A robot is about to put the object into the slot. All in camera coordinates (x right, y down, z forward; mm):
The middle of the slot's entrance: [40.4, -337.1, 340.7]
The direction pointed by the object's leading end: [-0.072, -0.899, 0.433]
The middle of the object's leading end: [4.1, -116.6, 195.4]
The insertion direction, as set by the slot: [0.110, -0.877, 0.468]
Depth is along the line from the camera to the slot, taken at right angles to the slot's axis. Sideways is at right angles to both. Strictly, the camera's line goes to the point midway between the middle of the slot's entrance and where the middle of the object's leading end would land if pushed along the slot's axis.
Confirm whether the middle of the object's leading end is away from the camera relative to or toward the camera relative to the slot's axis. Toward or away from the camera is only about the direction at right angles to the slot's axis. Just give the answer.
Toward
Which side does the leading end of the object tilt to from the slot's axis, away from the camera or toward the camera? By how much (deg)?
Toward, 1.3°
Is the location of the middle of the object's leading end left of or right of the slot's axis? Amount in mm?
Left, 10 mm
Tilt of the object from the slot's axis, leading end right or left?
Left
